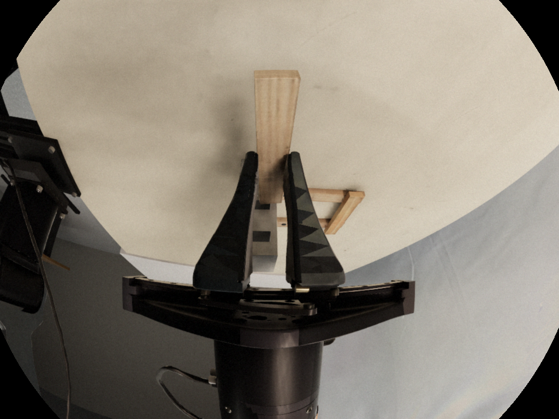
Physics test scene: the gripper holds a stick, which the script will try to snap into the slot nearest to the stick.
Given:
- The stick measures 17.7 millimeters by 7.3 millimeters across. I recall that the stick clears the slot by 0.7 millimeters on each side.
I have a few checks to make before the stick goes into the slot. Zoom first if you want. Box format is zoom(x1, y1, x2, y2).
zoom(230, 130, 330, 230)
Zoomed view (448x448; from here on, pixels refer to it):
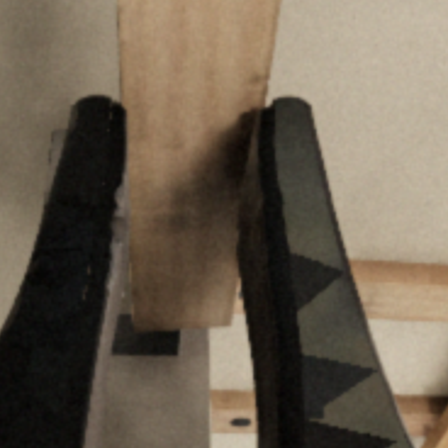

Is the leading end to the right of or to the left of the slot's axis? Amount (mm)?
Right, 9.1 mm

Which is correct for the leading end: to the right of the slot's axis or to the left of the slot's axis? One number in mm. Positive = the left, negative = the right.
-9.1

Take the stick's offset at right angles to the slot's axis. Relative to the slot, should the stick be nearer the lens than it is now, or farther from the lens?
Nearer

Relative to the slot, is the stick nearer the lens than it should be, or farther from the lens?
Farther

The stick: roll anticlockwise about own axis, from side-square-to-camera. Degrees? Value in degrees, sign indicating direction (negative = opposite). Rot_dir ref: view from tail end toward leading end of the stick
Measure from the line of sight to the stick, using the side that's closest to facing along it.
7

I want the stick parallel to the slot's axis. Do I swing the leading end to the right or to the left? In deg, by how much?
Left, 2°

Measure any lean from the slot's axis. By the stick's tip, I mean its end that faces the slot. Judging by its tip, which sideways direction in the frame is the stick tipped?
Right

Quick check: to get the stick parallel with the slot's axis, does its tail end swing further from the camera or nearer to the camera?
Further

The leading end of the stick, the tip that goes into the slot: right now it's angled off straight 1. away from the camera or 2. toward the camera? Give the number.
1

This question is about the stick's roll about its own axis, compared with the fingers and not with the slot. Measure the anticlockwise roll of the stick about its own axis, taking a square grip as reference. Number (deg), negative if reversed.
6

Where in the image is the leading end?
[181, 312]

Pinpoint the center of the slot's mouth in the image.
[129, 334]

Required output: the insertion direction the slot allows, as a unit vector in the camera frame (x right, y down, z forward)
[-0.09, 0.49, 0.87]

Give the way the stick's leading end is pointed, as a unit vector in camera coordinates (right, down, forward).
[-0.06, 0.41, 0.91]

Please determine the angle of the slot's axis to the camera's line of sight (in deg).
31°

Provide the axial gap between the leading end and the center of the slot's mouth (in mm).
3.4 mm

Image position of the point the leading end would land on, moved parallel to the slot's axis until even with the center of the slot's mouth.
[180, 322]
